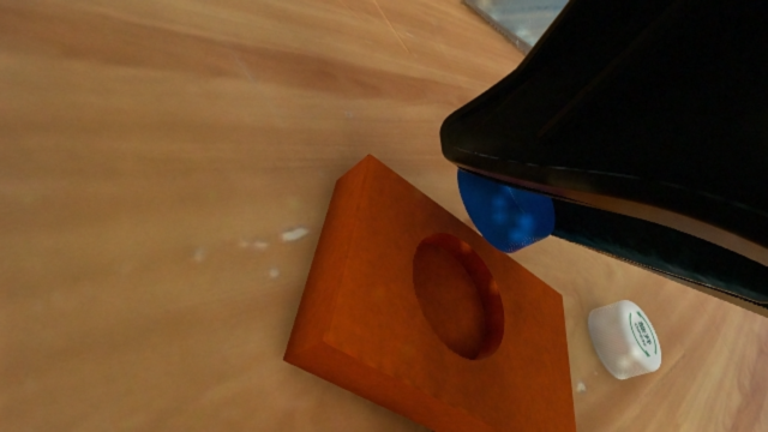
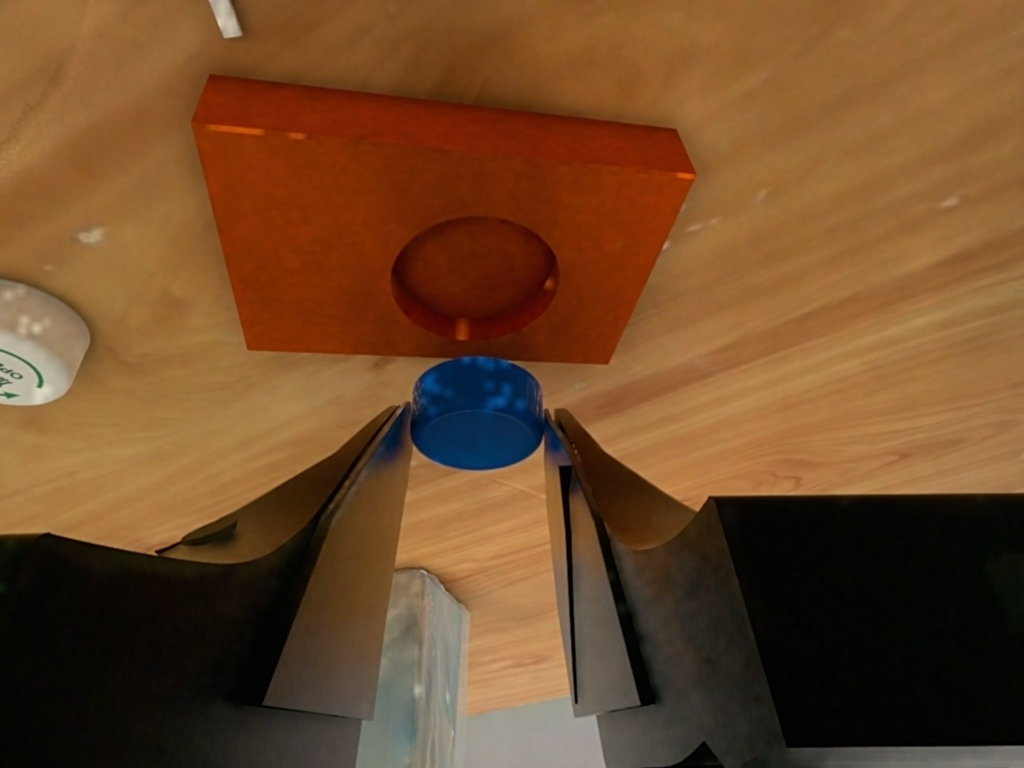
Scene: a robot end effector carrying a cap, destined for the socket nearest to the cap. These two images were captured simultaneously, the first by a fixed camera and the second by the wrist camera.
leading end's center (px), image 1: (490, 203)
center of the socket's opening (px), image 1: (461, 293)
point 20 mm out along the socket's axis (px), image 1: (521, 266)
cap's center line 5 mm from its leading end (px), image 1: (505, 196)
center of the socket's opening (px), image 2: (476, 284)
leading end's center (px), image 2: (477, 397)
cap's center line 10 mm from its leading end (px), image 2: (477, 433)
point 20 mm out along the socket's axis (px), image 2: (481, 356)
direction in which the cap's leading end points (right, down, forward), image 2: [-0.02, -0.80, 0.60]
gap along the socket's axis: 12.5 mm
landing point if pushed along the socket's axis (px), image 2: (475, 356)
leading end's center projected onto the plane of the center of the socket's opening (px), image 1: (458, 222)
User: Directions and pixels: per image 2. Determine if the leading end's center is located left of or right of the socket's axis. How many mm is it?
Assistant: left, 1.4 mm
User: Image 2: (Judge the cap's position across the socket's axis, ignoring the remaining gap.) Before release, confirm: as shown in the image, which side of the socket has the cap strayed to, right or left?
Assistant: Left
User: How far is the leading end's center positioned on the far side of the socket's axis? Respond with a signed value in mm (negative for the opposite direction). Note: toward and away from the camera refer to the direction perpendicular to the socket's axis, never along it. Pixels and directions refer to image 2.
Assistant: 24.0
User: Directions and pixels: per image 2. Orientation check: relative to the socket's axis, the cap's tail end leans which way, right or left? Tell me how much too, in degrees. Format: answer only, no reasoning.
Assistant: left, 4.0°
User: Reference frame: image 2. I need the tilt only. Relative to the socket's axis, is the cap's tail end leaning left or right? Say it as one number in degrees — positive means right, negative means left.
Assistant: -4.0
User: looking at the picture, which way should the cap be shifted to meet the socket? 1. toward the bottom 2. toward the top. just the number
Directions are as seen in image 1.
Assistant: 1
